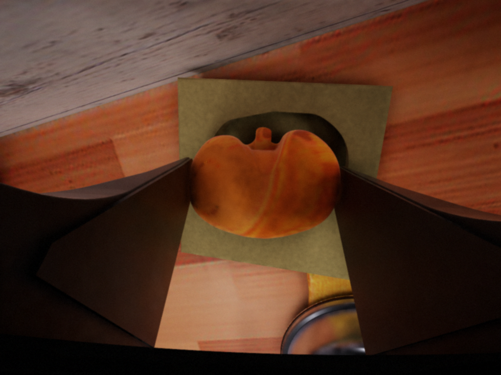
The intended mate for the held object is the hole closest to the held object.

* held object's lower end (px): [263, 181]
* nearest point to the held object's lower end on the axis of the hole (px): [271, 170]

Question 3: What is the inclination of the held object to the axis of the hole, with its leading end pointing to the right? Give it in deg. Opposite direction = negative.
-14

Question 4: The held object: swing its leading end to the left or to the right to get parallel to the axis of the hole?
right
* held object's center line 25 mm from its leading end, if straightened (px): [250, 199]
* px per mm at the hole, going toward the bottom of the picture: 2.1

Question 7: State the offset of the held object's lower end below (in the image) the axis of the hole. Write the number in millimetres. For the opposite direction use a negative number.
+5.6

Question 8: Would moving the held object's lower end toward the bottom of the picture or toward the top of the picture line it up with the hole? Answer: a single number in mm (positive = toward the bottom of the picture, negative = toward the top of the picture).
-5.6
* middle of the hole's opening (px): [274, 165]
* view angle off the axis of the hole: 15°
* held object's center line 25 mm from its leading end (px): [266, 195]
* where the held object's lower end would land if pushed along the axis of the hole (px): [266, 177]
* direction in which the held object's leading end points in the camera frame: [-0.01, -0.23, 0.97]

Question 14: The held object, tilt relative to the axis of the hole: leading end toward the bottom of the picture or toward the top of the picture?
down

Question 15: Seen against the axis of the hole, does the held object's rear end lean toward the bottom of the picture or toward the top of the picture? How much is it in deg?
up, 3°
